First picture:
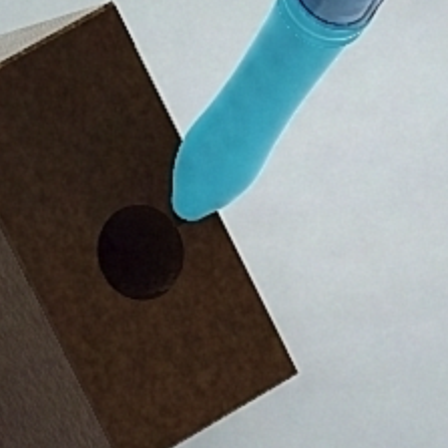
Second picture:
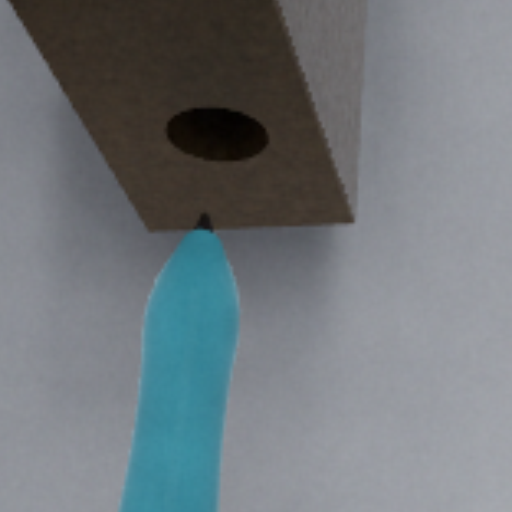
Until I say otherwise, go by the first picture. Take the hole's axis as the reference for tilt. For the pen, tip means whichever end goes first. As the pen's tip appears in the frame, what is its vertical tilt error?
Tip tilted down
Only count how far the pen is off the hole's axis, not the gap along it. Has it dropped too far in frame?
No
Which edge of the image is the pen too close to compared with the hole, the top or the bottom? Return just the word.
top
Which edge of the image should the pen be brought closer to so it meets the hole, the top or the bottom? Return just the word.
bottom
